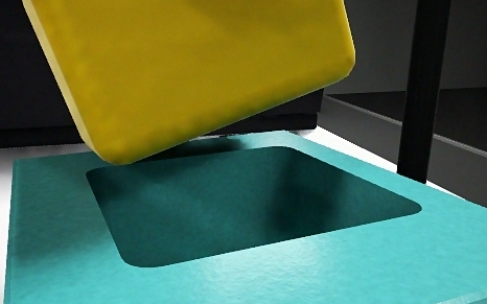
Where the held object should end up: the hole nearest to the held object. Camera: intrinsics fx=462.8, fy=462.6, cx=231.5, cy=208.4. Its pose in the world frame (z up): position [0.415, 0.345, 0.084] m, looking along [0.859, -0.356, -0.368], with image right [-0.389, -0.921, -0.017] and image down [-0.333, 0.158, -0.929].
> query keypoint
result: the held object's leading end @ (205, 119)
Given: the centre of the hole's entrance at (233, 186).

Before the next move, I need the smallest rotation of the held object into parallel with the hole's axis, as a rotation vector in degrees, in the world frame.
[15, -10, 0]

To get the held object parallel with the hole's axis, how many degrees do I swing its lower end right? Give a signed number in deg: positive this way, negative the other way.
-17

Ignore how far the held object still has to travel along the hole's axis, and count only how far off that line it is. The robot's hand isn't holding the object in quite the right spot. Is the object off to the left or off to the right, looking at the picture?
It's off to the left.

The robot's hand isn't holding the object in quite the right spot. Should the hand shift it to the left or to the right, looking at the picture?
It should shift it to the right.

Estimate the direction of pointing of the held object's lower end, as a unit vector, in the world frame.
[-0.17, -0.26, -0.95]

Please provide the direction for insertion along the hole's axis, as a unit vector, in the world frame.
[0.00, 0.00, -1.00]

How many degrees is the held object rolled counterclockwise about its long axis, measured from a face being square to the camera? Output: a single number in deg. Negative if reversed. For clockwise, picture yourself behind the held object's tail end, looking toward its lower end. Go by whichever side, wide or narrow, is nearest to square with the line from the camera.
16

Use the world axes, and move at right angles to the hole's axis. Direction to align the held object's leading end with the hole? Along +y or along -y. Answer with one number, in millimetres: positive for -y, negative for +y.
-1.1

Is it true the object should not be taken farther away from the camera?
Yes

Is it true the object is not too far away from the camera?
No

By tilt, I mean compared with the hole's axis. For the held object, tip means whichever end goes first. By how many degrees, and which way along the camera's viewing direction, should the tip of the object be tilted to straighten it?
4° away from the camera

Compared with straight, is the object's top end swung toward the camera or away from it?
The top end is swung away from the camera.
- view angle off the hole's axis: 71°
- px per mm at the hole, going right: 3.7
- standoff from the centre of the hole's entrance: 14.0 mm
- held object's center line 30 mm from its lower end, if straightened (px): (201, 12)
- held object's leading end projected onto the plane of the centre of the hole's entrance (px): (207, 164)
